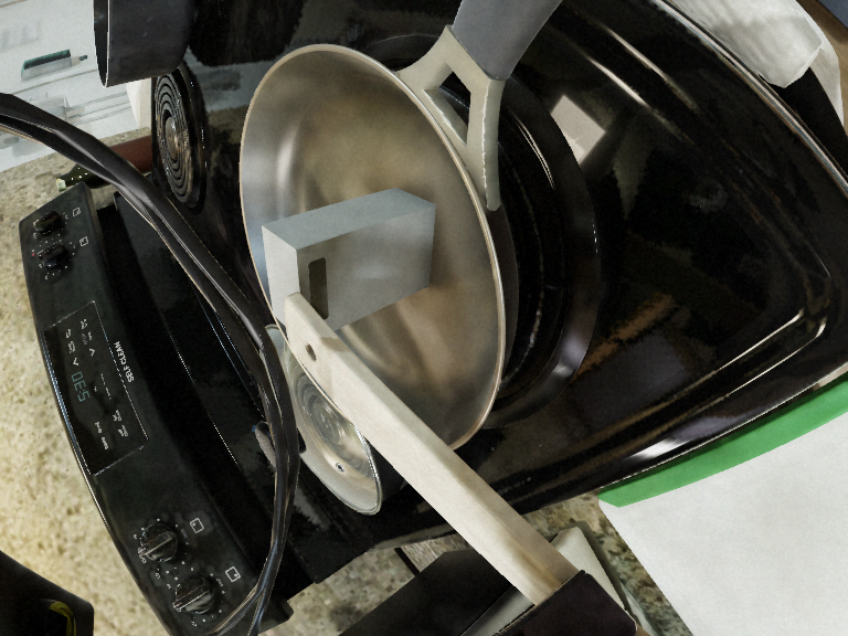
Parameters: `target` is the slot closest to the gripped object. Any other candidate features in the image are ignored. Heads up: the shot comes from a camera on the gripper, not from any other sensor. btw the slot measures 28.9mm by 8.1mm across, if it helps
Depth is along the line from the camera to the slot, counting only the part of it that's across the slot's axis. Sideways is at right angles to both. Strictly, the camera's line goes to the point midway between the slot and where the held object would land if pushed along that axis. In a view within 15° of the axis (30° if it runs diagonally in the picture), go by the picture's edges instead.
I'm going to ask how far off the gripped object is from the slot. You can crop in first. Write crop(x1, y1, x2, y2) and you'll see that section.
crop(260, 190, 540, 470)
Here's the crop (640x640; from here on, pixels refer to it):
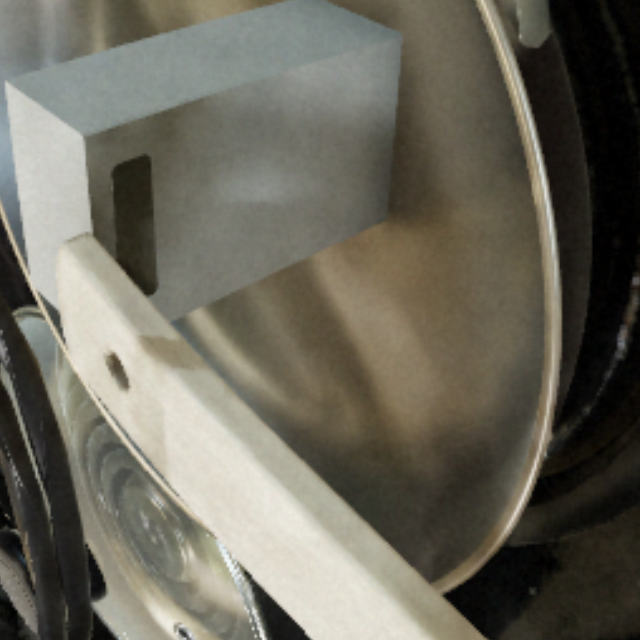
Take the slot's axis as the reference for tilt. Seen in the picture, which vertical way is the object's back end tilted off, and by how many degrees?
Down, 6°
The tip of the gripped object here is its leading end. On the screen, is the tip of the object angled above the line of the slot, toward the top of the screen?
Yes
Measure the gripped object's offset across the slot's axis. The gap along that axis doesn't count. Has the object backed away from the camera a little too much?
No
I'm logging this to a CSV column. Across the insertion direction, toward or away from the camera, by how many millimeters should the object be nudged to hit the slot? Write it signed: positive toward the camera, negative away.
-4.5
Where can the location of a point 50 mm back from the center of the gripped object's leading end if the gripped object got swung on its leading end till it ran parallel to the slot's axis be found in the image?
[257, 454]
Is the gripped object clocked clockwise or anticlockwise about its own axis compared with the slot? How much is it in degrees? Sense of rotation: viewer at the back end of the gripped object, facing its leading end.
Anticlockwise, 1 degree
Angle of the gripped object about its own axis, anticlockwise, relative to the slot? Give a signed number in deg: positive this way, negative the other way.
+1
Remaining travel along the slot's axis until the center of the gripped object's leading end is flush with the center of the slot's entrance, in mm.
1.2 mm
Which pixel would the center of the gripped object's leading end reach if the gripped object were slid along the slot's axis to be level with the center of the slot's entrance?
[67, 285]
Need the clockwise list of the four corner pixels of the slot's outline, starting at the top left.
[109, 167], [150, 152], [158, 291], [121, 308]
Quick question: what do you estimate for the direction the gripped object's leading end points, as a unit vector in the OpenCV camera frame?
[-0.65, -0.54, 0.53]
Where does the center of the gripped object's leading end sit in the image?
[70, 288]
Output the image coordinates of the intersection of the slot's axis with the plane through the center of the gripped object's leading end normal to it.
[138, 235]
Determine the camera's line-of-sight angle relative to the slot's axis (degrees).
44 degrees
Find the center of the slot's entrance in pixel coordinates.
[135, 232]
